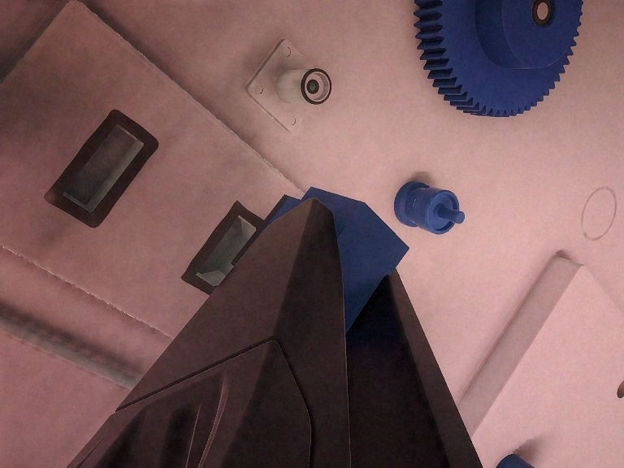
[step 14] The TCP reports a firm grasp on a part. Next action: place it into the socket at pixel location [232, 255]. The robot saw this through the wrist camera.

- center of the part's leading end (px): (272, 240)
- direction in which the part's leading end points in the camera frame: [-0.49, -0.21, 0.85]
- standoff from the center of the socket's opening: 33.1 mm
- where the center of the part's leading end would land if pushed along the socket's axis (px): (215, 207)
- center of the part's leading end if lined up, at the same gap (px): (289, 298)

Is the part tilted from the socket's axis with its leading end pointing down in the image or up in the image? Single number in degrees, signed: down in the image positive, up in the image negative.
1.1

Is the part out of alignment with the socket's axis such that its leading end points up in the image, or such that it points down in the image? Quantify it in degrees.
down, 1.1 degrees

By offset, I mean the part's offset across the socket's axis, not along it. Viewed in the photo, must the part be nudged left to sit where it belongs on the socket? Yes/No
No

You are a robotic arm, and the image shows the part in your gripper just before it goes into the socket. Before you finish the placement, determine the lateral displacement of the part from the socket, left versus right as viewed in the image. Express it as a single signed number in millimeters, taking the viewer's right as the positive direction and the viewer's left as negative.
-3.7 mm

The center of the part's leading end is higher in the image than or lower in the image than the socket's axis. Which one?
higher

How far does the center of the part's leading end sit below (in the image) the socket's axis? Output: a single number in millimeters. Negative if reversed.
-12.7
